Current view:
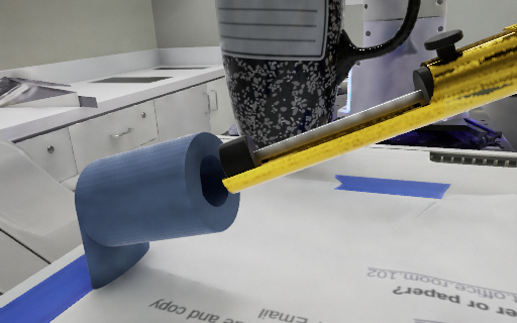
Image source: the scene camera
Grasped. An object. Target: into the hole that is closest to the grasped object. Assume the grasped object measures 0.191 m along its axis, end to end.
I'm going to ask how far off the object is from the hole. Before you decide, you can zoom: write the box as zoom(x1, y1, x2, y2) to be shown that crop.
zoom(170, 50, 420, 300)
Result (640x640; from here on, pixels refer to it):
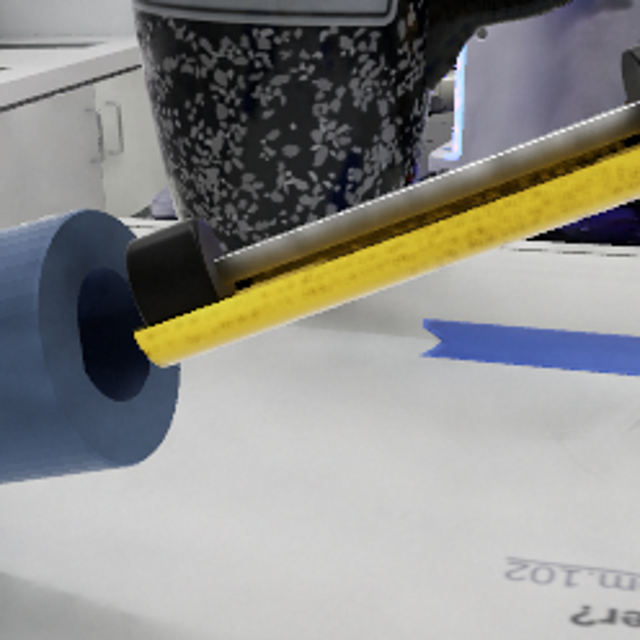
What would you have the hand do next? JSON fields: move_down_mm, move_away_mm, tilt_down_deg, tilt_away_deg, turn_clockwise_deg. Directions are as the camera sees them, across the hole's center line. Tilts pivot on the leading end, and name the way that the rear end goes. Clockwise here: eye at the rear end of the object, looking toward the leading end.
{"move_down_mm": 2.9, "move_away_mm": 1.8, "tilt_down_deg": 8, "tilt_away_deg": -13, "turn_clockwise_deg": 0}
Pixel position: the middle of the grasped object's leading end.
[144, 307]
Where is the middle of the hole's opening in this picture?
[116, 335]
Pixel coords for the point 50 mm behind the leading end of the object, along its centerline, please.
[506, 172]
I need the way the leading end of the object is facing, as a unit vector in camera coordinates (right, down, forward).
[-0.92, 0.34, 0.21]
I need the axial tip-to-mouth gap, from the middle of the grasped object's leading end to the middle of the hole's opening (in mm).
6.2 mm
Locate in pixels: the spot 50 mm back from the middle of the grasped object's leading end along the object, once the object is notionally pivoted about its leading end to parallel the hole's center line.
[518, 229]
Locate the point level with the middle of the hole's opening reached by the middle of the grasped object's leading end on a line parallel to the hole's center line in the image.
[105, 315]
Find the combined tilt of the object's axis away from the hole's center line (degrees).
16°
